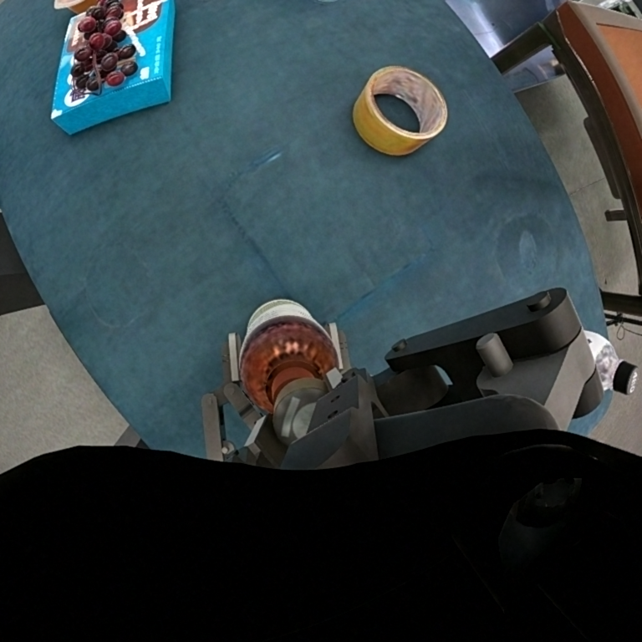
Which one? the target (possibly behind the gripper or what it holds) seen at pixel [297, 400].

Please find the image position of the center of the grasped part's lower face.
(308, 410)

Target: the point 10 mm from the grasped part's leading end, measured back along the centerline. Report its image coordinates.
(308, 417)

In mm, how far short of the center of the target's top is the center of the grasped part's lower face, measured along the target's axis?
15 mm

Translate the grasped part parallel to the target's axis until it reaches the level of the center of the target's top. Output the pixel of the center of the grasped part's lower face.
(304, 397)

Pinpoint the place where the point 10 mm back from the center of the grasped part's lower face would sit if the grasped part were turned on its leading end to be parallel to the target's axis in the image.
(311, 420)

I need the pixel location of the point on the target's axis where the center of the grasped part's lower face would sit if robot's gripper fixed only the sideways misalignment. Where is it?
(301, 414)

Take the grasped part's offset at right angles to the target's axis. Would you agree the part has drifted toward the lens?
Yes

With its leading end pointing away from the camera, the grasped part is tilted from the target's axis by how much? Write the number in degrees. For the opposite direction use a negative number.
10

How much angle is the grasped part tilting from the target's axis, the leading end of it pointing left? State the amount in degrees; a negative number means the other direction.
-4

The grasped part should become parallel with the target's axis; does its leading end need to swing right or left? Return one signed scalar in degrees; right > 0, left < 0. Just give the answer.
-4

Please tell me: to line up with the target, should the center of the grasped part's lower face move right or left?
Left
